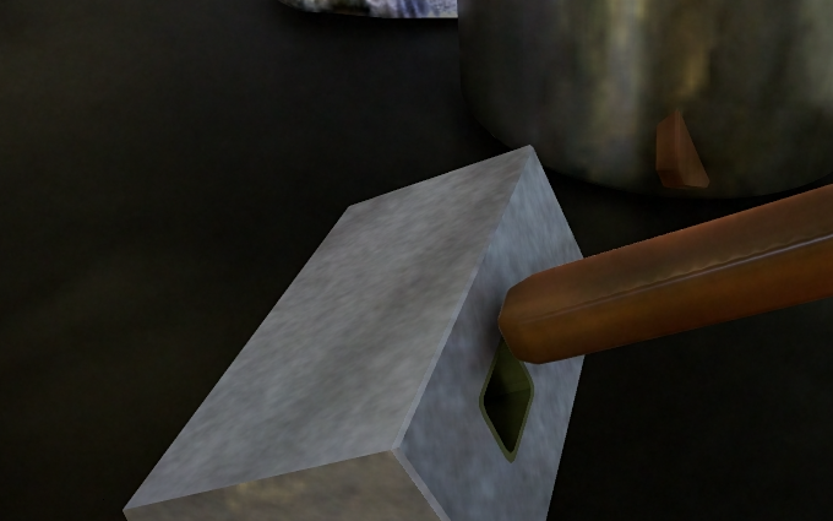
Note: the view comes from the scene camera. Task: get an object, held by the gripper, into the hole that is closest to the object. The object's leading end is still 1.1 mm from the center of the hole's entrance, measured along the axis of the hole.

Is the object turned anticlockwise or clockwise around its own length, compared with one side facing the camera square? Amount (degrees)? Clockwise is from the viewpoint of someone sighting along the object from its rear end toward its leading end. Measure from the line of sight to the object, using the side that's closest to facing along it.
Anticlockwise, 32°
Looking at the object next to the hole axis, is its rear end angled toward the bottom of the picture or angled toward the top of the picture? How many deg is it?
Down, 1°
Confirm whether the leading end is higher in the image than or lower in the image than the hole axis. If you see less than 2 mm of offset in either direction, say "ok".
Higher
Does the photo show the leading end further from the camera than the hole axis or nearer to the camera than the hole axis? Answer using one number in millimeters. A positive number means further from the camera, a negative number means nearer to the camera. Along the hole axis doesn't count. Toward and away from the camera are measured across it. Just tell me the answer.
3
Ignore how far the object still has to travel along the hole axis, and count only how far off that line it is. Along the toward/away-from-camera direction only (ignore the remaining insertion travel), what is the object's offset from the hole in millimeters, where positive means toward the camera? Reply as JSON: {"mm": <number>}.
{"mm": -3}
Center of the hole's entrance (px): (508, 395)
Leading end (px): (509, 324)
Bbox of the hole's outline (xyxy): [483, 341, 530, 452]
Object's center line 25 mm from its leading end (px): (713, 273)
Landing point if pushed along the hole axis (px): (501, 327)
